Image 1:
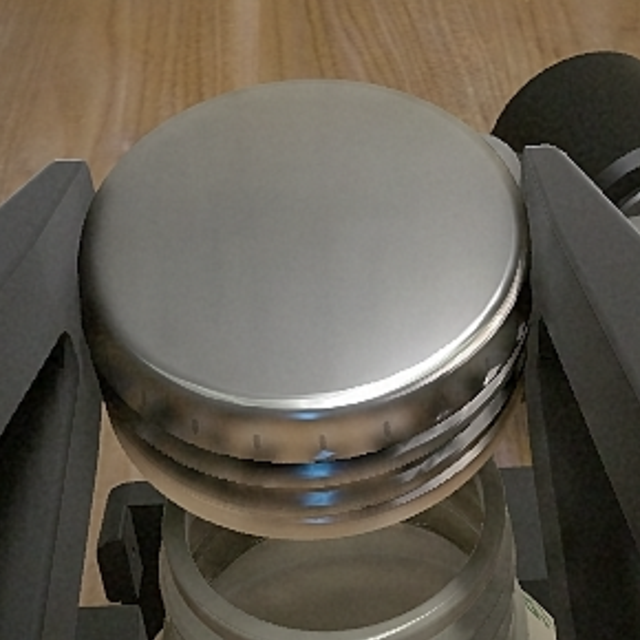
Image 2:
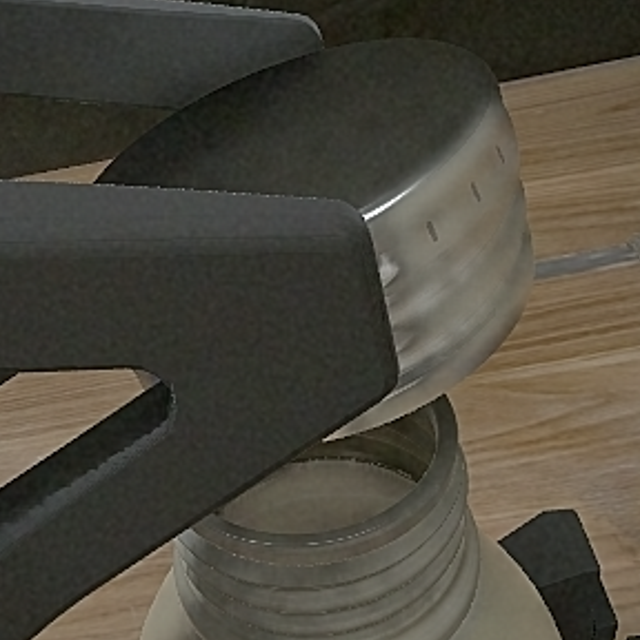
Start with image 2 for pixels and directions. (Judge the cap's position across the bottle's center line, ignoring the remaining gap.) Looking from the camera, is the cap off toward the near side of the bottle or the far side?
Far side

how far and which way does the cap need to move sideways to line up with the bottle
3.8 mm left

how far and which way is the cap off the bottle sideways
3.8 mm right

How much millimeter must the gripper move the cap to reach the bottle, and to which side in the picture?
3.8 mm to the left

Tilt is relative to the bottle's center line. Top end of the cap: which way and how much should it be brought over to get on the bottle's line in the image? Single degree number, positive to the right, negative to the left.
11°

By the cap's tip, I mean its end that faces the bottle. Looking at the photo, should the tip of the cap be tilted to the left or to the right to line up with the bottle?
To the left.
